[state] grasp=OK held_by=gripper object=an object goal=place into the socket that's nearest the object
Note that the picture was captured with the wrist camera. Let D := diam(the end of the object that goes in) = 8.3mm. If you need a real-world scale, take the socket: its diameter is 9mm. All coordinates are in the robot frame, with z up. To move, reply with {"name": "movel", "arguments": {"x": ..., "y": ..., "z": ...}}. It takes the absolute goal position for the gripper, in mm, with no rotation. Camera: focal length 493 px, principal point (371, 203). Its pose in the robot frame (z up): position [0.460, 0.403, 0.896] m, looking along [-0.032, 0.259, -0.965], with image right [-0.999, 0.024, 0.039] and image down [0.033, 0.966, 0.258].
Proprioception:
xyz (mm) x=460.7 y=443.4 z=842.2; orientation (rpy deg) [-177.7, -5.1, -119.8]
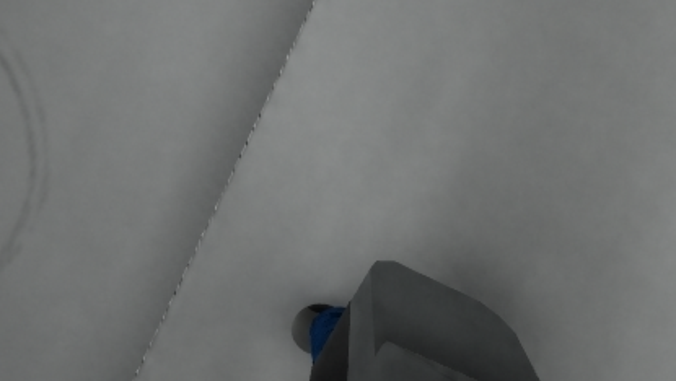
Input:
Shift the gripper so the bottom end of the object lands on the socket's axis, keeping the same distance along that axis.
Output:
{"name": "movel", "arguments": {"x": 463.4, "y": 445.1, "z": 842.2}}
